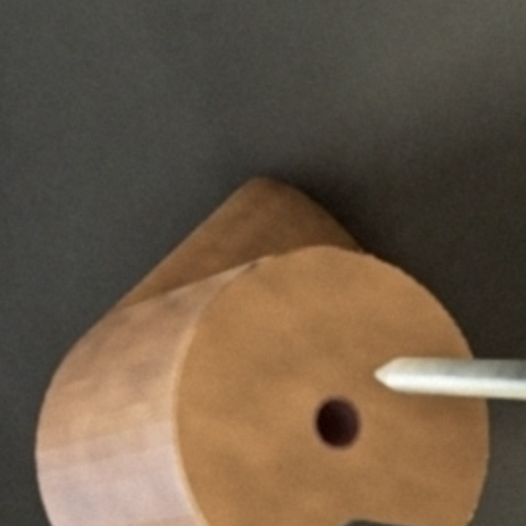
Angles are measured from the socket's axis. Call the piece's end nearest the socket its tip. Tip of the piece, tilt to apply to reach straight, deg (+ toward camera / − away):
3°

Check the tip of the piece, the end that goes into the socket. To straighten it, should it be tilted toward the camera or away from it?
Toward the camera

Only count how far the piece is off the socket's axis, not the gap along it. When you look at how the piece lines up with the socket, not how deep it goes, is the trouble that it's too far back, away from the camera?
Yes

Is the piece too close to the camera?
No.

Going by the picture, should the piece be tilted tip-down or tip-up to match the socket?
tip-down

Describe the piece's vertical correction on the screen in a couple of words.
Move it down

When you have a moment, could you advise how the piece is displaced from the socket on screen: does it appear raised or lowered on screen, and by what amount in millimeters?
Raised, 5 mm

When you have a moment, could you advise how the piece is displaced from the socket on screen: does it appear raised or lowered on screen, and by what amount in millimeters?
Raised, 5 mm
